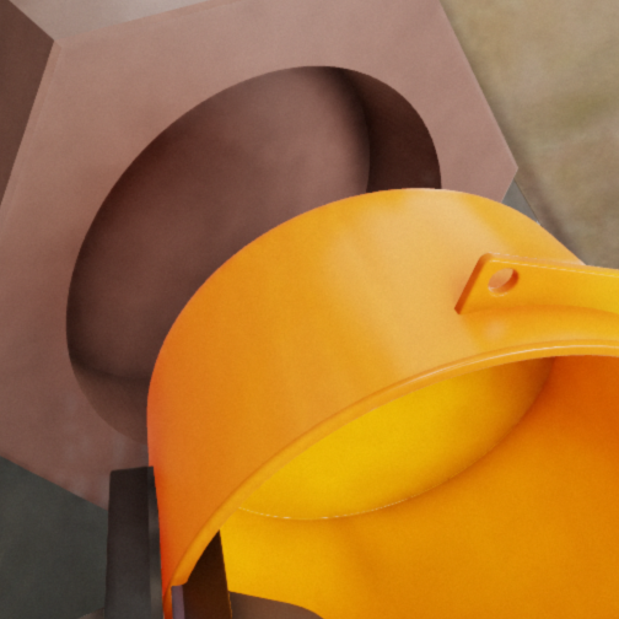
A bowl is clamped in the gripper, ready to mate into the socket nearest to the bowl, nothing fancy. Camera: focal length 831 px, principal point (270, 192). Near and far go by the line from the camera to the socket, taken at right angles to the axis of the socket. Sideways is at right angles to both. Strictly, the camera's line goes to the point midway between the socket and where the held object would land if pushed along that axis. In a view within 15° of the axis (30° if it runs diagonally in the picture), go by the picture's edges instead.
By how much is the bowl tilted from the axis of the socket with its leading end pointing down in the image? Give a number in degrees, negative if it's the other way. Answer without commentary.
-15

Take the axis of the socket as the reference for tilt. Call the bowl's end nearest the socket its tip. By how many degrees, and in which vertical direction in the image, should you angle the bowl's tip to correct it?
15° down

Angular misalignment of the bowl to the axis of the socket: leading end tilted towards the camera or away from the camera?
Away

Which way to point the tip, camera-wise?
Toward the camera.

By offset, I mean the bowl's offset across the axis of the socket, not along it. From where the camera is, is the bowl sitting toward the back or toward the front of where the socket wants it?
back

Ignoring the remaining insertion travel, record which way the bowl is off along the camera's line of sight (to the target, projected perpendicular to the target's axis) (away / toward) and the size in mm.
Away, 5 mm

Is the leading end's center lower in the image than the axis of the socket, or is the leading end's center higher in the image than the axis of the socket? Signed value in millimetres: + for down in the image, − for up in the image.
1

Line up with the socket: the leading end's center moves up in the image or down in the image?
Up
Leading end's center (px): (365, 368)
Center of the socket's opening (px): (275, 274)
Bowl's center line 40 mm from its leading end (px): (459, 565)
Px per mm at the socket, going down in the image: 5.0
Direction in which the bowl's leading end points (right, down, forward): [-0.23, -0.51, 0.83]
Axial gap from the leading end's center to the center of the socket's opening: 27 mm
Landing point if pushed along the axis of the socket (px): (285, 291)
